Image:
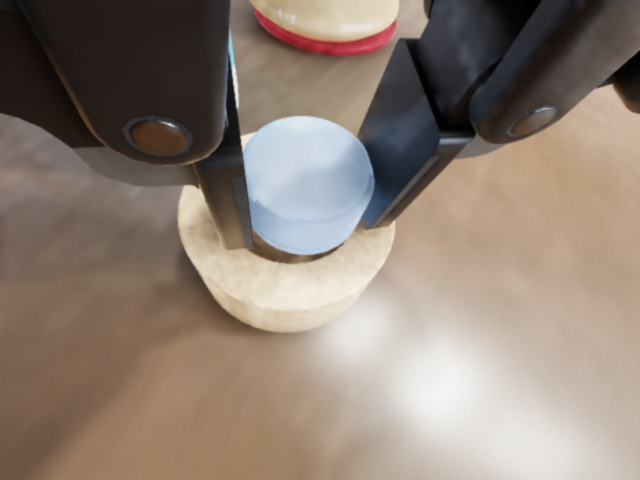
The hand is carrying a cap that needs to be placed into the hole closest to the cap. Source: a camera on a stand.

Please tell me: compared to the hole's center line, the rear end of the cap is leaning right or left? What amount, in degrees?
Right, 1 degree
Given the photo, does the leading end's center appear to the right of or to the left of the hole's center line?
Right
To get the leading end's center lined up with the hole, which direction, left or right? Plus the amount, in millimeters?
Left, 3.0 mm
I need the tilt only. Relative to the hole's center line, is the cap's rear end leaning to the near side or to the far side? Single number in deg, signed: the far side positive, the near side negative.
-5
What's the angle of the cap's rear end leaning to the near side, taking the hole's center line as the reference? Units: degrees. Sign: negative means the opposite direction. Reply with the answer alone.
5
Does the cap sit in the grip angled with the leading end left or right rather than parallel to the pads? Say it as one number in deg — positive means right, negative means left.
1
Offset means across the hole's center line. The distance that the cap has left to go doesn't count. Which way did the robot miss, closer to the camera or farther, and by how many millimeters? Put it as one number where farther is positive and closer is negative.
-0.7 mm
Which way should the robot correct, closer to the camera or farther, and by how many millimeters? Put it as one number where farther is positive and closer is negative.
+0.7 mm
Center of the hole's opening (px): [291, 203]
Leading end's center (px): [303, 201]
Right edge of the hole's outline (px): [356, 210]
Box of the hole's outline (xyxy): [223, 153, 356, 263]
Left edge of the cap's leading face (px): [244, 194]
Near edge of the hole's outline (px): [285, 263]
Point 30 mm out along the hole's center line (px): [298, 108]
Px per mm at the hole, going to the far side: 3.0
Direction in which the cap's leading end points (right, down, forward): [-0.14, 0.39, 0.91]
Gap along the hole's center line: 2.2 mm
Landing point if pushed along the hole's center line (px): [302, 206]
